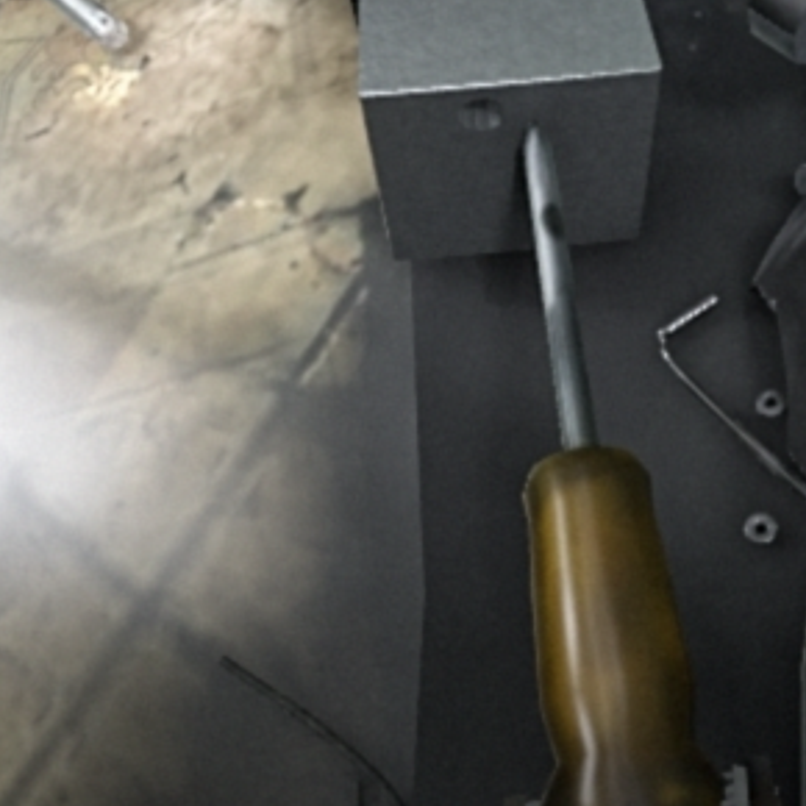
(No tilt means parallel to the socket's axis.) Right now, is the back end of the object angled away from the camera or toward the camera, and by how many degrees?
Toward the camera, 5 degrees

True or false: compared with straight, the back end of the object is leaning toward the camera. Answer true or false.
true

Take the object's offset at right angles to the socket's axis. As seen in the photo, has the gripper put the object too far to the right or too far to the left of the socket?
It has put it too far to the right.

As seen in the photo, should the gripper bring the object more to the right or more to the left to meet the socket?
It should bring it more to the left.

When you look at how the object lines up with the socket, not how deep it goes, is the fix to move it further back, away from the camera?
No
